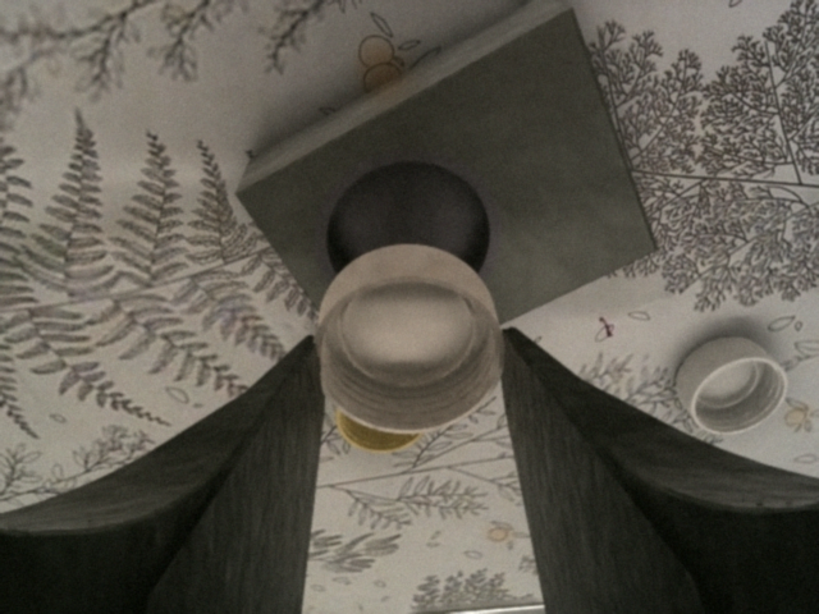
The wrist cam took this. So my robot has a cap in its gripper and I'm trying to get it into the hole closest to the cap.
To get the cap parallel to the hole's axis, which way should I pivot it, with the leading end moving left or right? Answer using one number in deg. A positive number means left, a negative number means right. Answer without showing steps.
3
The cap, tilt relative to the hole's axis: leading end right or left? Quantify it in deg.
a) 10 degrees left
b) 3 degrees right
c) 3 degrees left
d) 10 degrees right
b
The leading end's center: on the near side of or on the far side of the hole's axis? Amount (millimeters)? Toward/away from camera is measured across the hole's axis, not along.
9.7 mm to the far side
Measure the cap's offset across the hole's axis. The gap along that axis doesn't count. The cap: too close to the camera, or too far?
Too far
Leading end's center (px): (407, 319)
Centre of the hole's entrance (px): (408, 241)
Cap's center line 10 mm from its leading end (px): (408, 343)
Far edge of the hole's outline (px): (419, 310)
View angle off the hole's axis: 25 degrees
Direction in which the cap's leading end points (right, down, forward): [-0.02, -0.52, 0.86]
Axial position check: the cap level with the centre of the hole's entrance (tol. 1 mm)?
No
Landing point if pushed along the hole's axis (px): (401, 277)
